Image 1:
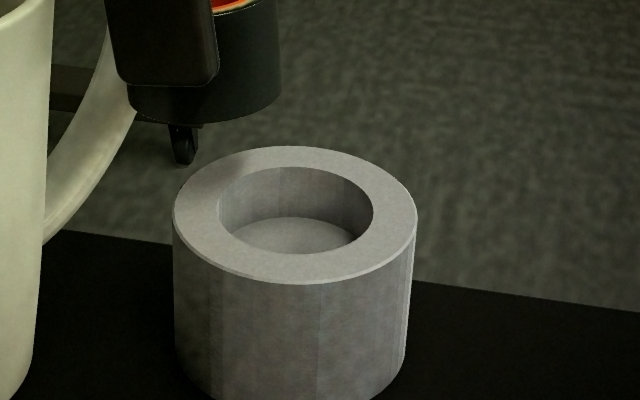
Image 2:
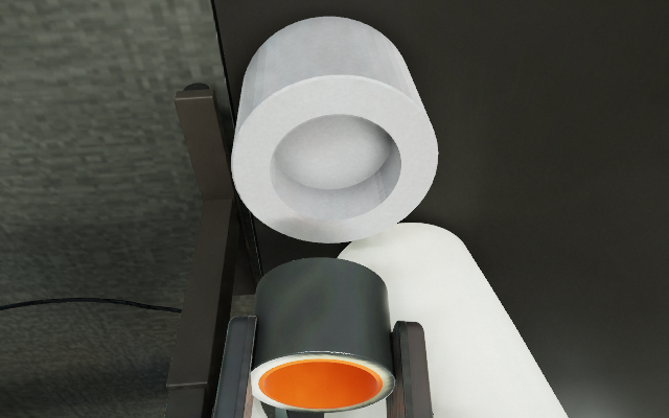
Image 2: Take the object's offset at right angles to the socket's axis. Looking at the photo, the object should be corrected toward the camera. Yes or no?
Yes

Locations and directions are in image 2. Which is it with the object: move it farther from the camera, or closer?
Move it closer to the camera, 23 mm.

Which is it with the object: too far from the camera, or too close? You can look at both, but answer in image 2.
Too far from the camera, 23 mm.

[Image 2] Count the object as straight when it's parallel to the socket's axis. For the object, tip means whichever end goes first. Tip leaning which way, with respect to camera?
Toward the camera.

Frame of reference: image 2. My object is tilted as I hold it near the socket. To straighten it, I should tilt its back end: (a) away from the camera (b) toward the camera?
b

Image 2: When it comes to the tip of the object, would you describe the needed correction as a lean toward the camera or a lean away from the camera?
Away

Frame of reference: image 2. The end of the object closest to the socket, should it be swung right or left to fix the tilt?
It should be swung left.

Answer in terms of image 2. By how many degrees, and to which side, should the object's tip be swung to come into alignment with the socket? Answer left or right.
4.0 degrees, left

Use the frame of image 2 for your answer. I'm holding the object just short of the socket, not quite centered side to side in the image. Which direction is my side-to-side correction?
Rightward.
